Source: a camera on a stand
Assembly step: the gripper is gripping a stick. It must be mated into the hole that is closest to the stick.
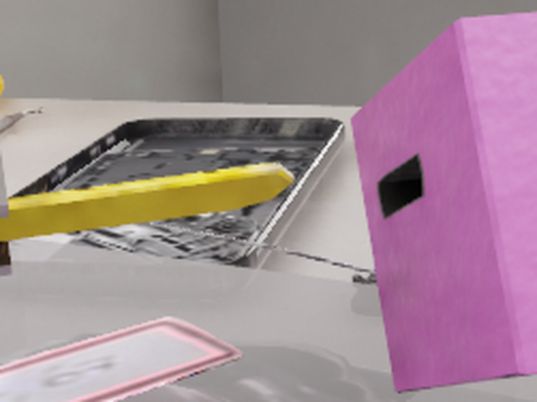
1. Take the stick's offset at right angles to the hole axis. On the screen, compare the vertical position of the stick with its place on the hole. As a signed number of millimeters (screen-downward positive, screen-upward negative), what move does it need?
+2.0 mm

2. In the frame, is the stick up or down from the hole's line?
It's up from the line in the frame.

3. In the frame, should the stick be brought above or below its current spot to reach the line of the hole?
Below

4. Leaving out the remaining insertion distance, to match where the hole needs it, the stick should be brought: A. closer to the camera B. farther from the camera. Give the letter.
A

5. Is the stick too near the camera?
No
